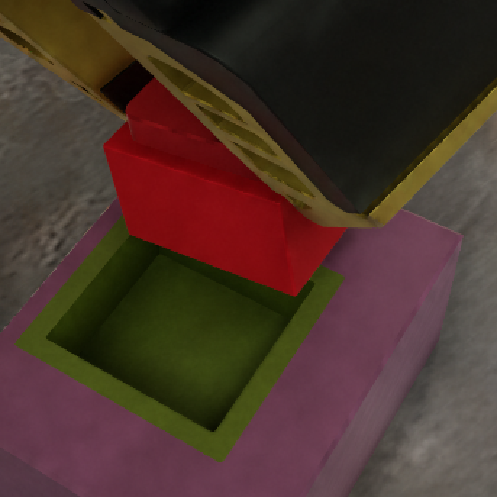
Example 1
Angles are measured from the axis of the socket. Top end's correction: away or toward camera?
toward

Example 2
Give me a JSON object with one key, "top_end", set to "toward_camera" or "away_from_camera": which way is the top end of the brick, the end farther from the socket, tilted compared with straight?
{"top_end": "away_from_camera"}

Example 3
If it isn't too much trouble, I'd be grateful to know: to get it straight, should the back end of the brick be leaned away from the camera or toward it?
Toward

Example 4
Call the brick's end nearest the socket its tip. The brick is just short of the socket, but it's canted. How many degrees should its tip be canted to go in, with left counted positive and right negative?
+8°

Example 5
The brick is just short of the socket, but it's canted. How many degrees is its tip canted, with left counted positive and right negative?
-8°

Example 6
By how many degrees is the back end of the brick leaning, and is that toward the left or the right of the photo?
8°, toward the left.

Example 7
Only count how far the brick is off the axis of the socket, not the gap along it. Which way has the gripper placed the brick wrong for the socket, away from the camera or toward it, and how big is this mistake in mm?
Away from the camera, 11.9 mm.

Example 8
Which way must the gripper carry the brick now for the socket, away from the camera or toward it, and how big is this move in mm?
Toward the camera, 11.9 mm.

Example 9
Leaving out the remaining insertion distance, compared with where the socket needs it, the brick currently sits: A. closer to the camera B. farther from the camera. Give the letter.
B

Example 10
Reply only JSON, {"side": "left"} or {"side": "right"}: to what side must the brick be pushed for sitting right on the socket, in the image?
{"side": "left"}
